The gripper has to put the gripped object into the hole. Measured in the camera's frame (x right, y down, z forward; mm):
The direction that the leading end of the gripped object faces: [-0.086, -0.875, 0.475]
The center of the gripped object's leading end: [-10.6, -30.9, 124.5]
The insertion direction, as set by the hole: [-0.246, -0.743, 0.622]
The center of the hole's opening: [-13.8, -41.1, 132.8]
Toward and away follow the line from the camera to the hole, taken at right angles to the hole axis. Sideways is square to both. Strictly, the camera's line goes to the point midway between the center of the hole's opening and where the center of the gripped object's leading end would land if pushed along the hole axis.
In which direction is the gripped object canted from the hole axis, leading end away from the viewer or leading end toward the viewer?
Toward
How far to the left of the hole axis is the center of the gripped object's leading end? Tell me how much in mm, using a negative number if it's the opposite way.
+0.2
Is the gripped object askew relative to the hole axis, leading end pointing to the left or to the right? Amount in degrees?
11° right
